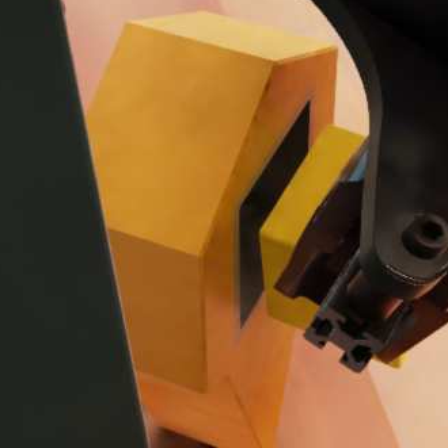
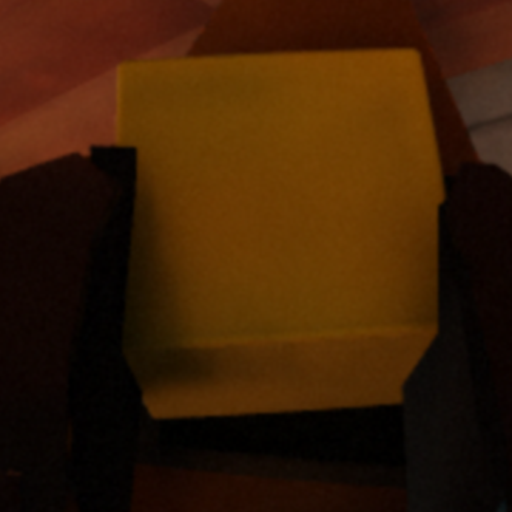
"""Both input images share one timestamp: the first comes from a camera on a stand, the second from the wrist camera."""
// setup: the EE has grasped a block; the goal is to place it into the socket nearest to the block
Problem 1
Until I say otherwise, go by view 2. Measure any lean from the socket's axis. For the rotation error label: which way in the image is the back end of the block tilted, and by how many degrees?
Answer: Right, 4°

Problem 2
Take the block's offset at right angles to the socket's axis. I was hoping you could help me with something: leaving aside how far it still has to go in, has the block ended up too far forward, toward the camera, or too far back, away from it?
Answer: back

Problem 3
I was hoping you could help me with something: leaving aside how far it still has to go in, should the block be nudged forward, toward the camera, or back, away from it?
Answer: forward

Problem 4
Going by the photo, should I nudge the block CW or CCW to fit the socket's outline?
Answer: Nudge it 10° CW.

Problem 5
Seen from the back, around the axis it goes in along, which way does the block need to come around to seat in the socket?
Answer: Clockwise

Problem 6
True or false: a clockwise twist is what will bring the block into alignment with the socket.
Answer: True

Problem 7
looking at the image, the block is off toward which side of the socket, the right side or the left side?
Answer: the left side

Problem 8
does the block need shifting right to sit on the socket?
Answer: yes
